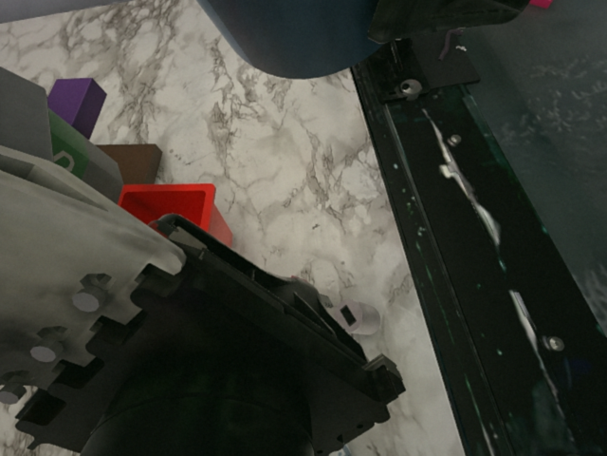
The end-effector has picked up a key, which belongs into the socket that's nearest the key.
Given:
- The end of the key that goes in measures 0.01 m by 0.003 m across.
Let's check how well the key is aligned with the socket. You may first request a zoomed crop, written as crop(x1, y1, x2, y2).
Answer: crop(270, 270, 370, 370)
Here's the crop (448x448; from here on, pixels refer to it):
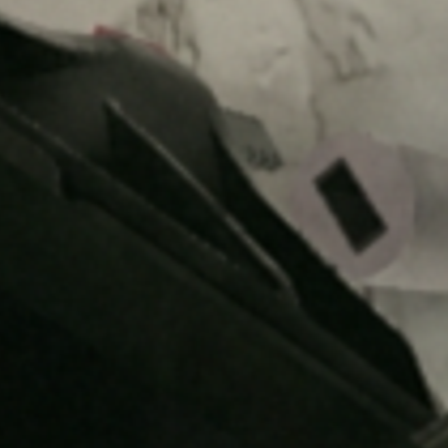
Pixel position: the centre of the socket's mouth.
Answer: (349, 204)
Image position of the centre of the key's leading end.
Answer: (274, 147)
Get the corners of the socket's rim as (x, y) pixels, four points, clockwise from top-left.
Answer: (317, 184), (343, 162), (382, 225), (355, 248)
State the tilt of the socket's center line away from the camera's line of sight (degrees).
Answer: 29°
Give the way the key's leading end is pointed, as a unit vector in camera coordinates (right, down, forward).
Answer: [0.59, 0.35, 0.73]
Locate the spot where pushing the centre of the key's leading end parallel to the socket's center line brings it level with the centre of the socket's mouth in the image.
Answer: (349, 167)
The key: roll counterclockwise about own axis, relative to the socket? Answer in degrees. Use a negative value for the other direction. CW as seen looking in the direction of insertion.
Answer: -1
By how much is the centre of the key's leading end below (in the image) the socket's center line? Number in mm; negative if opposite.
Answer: -7
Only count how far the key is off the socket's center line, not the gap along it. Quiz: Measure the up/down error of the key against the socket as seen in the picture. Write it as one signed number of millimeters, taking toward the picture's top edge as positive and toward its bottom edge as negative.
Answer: +7 mm
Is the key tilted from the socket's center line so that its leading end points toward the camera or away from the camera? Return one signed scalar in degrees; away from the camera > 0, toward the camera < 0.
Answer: 1
